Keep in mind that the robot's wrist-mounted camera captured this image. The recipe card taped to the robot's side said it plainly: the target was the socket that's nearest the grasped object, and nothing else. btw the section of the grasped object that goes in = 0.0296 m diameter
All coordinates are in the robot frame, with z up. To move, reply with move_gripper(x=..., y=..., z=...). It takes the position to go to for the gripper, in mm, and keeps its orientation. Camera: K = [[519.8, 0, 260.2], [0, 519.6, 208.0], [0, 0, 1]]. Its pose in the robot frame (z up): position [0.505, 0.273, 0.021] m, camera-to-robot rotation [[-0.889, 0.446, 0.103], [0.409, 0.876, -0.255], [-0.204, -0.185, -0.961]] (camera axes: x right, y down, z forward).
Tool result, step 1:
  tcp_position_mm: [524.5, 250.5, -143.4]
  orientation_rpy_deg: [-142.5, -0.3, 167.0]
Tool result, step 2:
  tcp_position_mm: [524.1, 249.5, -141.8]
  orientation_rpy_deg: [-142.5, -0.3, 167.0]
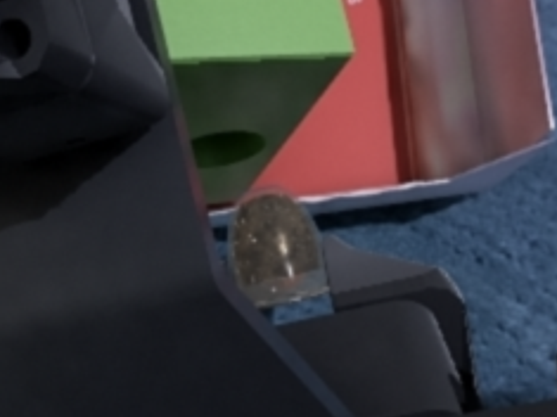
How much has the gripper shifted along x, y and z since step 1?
[-0.4, -1.0, 1.6]
